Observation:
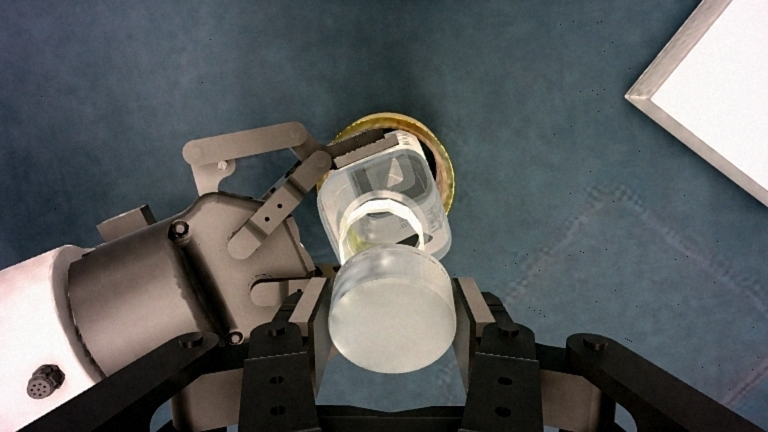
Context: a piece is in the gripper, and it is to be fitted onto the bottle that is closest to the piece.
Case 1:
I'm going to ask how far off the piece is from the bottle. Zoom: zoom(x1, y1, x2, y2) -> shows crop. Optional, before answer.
zoom(290, 170, 500, 380)
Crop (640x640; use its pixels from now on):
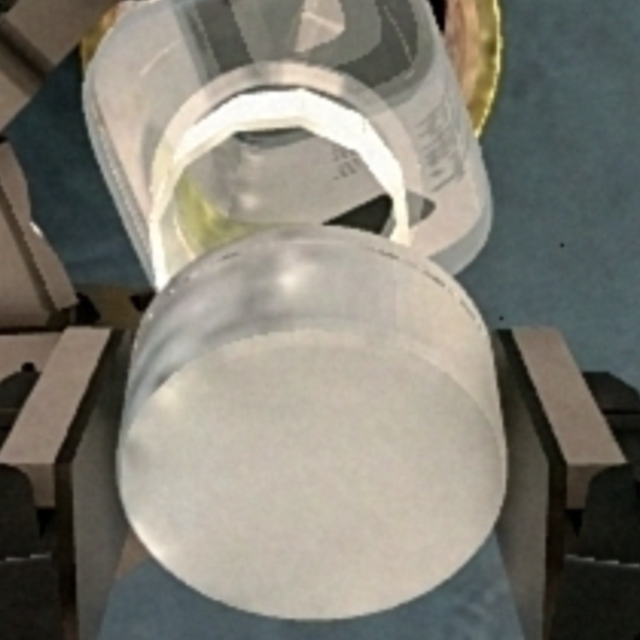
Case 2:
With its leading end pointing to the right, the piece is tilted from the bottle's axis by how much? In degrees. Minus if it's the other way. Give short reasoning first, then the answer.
Leading end at (312, 375)
10 mm back along its center line: (311, 434)
If it were straight, that would be at (311, 415)
The difference has a component of 1.4 px to the right
At about 9.42 px/mm, that's 1.4 / 9.42 = 0.1 mm
Its tail end leans asin(0.1 / 10) = 1° that way, so its leading end points to the left
Answer: -1
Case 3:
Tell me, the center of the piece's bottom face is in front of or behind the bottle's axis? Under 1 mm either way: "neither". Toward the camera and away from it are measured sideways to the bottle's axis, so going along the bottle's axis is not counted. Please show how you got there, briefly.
Leading end at (312, 375), bottle at (279, 242)
Gap along the axis ≈ 29.0 mm
Pushed straight on, it lands at (314, 282)
Its miss has a component of 37.6 px away from the viewer
Scale that way ≈ 7.13 px/mm
Offset = 37.6 / 7.13 = 5.3 mm
Answer: behind
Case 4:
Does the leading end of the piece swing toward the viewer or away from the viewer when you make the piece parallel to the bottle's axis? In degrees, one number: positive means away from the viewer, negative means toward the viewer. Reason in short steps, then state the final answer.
If it were straight, the piece would be seen about 25° from end-on
It's seen about 38° from end-on
Its tail end leans 38 - 25 = 13° away from the viewer, so its leading end points toward the viewer
Answer: 13
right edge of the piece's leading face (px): (492, 384)
